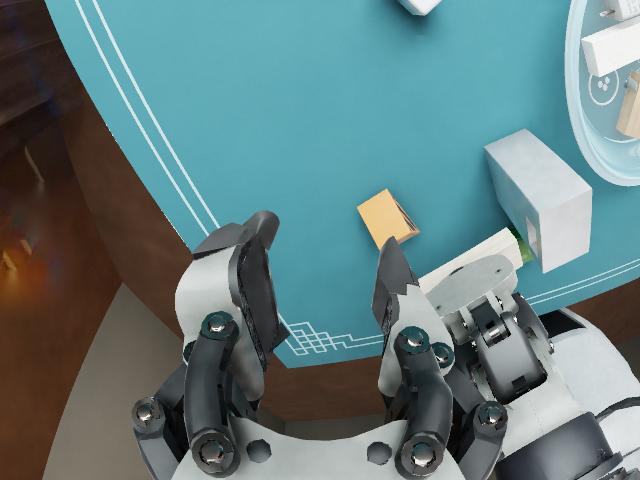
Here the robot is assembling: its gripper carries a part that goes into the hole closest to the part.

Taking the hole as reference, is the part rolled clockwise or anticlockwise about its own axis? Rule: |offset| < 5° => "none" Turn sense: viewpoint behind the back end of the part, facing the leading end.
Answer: none
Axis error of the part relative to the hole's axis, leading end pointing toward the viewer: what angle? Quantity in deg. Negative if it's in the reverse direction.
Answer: 0
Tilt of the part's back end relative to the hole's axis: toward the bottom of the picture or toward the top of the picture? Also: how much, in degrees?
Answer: down, 8°
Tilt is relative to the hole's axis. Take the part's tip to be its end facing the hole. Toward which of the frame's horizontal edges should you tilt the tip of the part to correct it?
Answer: Toward the bottom edge
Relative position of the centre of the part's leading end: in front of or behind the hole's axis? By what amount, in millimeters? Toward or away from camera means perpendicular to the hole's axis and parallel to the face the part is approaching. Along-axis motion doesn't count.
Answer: Can't tell exactly from this view: probably between 7 mm in front and 6 mm behind. A closer look or another angle would help.
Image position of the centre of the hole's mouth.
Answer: [532, 237]
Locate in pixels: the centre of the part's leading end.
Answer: [515, 246]
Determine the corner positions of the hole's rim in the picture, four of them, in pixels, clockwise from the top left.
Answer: [525, 215], [535, 229], [537, 258], [529, 244]
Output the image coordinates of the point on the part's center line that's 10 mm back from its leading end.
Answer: [504, 253]
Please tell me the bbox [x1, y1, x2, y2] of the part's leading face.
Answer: [506, 226, 523, 265]
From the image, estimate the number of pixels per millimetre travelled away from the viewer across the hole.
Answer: 0.3
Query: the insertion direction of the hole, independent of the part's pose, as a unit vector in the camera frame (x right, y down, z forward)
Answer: [0.85, -0.38, -0.36]
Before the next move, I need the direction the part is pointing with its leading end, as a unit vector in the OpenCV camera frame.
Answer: [0.81, -0.50, -0.32]
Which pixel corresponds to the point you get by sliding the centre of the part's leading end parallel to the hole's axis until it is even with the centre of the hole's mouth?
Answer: [533, 238]
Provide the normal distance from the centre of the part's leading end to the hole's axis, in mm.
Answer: 2 mm
